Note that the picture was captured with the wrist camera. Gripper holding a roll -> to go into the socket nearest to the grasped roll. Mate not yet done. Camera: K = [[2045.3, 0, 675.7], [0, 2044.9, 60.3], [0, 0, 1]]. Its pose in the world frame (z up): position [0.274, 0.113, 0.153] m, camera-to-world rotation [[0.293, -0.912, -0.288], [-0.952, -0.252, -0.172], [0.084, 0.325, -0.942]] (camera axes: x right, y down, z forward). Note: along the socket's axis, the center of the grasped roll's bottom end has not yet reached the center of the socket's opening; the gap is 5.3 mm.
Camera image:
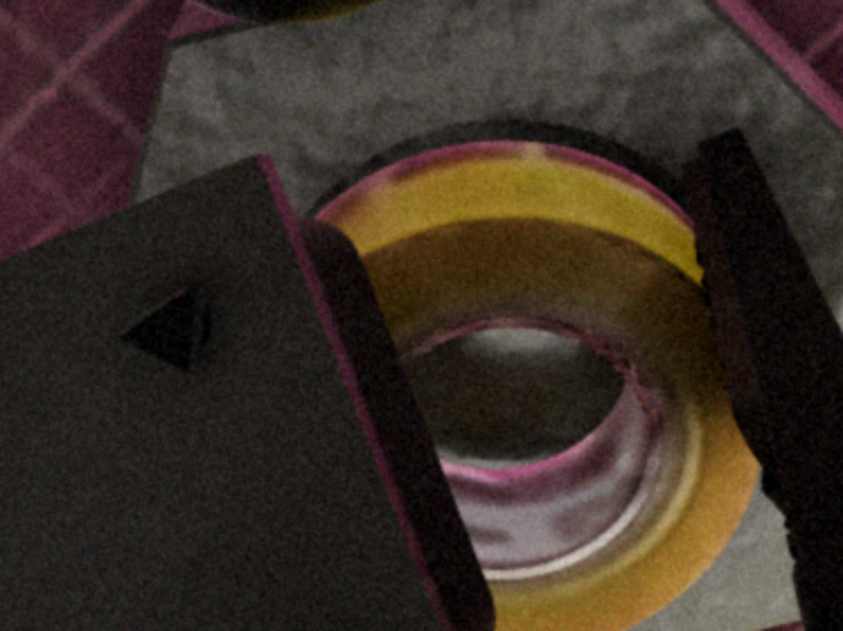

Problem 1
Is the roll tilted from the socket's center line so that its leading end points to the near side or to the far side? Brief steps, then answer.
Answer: If it were straight, the roll would be seen about 27° from end-on
It's seen about 31° from end-on
Its rear end leans 31 - 27 = 4° to the far side, so its leading end points to the near side
Answer: Near side
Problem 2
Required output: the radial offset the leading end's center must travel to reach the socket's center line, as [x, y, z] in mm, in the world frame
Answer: [-1.8, -1.4, 0.0]
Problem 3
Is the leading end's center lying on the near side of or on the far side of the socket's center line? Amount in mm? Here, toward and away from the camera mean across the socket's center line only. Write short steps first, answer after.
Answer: Leading end at (499, 356), socket at (508, 350)
Gap along the axis ≈ 5.3 mm
Pushed straight in, it lands at (499, 331)
Its miss has a component of 19.7 px to the near side
Scale that way ≈ 9.4 px/mm
Offset = 19.7 / 9.4 = 2.1 mm
Answer: Near side, 2.1 mm
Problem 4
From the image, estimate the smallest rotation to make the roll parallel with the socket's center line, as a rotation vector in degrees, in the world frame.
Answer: [-3, 4, 0]
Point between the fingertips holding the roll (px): (501, 368)
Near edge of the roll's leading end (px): (497, 138)
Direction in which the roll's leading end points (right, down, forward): [-0.12, -0.39, 0.91]
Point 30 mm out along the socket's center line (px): (511, 517)
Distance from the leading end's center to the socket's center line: 2.3 mm
